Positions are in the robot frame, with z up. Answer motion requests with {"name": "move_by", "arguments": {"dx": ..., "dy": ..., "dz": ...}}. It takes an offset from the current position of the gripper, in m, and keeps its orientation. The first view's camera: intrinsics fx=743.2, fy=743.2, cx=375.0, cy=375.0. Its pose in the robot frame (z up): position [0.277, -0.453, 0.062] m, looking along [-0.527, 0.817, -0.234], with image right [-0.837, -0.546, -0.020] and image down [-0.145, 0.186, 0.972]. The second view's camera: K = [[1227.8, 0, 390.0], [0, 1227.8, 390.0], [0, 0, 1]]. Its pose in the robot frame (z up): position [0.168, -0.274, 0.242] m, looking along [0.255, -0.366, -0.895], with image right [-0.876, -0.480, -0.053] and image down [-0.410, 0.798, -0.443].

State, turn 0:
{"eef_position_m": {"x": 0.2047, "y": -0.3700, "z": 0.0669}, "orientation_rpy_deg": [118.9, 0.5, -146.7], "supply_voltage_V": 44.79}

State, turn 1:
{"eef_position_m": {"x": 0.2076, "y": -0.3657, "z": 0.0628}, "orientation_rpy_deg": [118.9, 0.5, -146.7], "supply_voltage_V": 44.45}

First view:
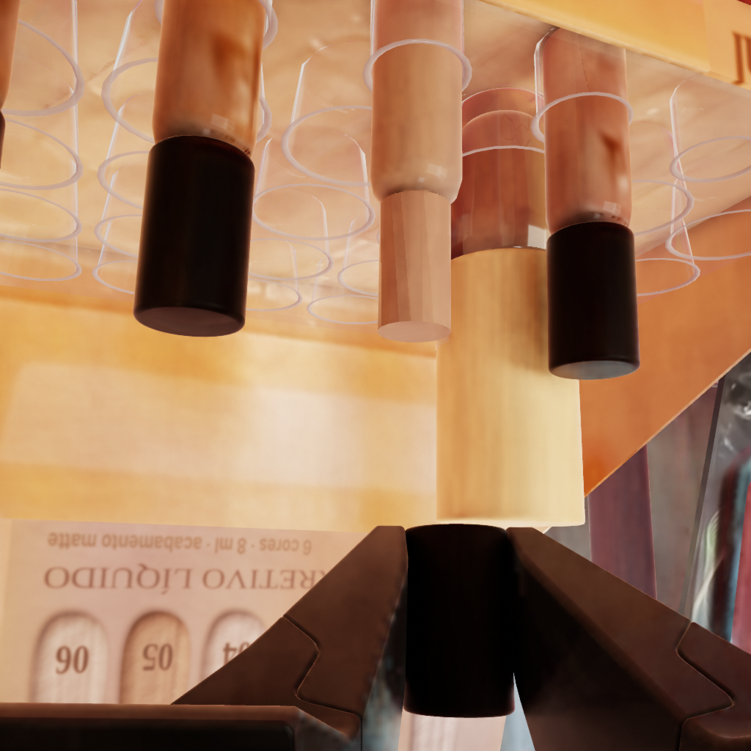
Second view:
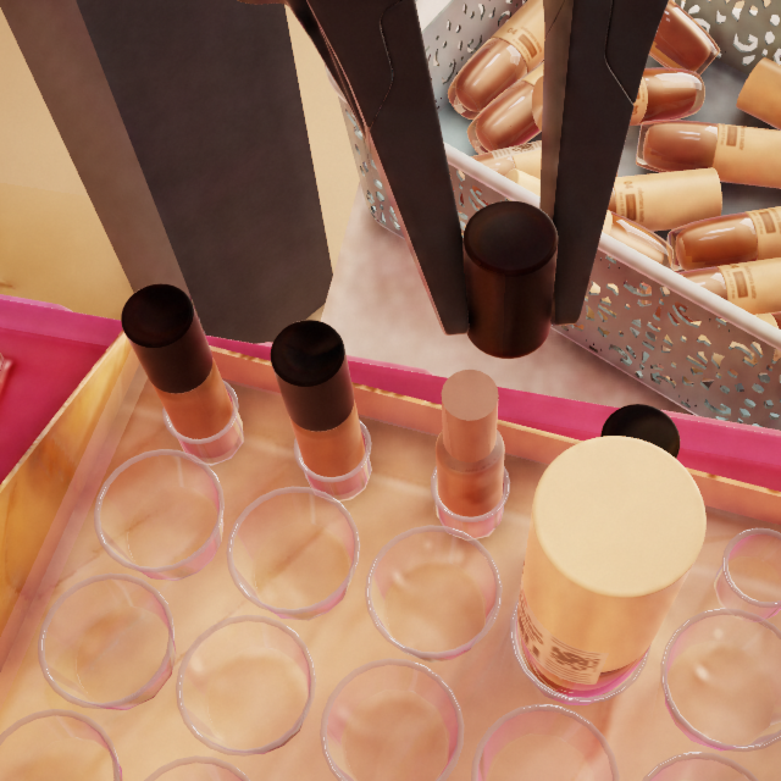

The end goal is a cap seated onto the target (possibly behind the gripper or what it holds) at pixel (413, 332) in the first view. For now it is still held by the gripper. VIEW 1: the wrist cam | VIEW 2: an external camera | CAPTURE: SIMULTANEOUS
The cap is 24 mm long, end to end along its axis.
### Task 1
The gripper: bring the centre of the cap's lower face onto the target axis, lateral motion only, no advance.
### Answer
{"name": "move_by", "arguments": {"dx": 0.0059, "dy": 0.0023, "dz": 0.0000}}
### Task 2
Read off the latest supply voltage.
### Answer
44.45 V
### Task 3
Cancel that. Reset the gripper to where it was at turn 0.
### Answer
{"name": "move_by", "arguments": {"dx": -0.0029, "dy": -0.0043, "dz": 0.0041}}
